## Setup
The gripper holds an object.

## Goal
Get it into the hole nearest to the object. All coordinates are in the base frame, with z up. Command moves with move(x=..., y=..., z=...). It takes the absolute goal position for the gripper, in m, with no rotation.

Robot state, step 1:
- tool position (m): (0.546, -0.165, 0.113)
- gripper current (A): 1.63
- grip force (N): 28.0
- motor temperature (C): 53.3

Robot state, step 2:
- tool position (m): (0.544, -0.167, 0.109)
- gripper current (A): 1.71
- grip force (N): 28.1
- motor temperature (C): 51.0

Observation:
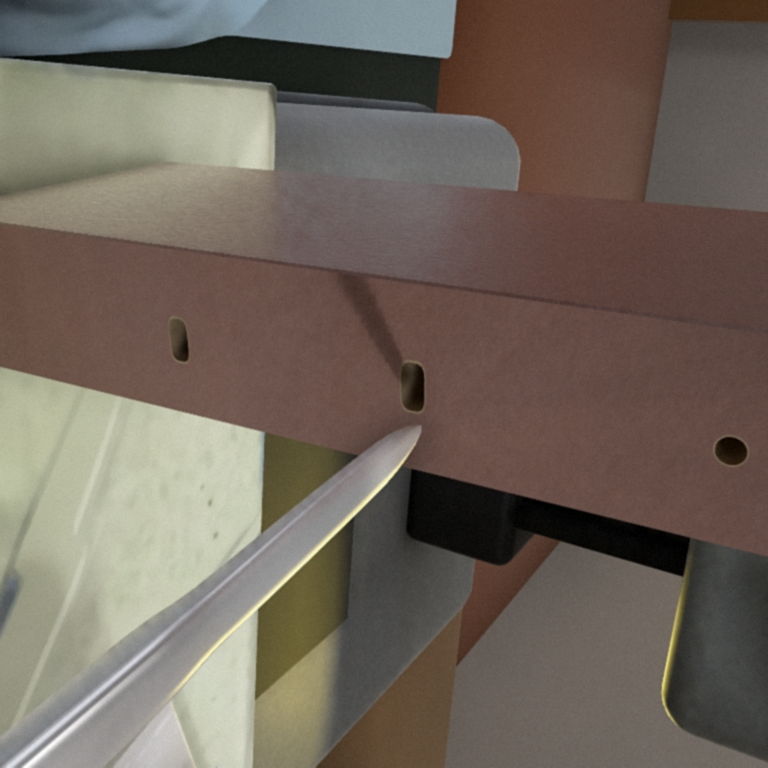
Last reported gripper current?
1.71 A

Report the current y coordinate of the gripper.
-0.167 m

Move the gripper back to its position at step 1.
move(x=0.546, y=-0.165, z=0.113)
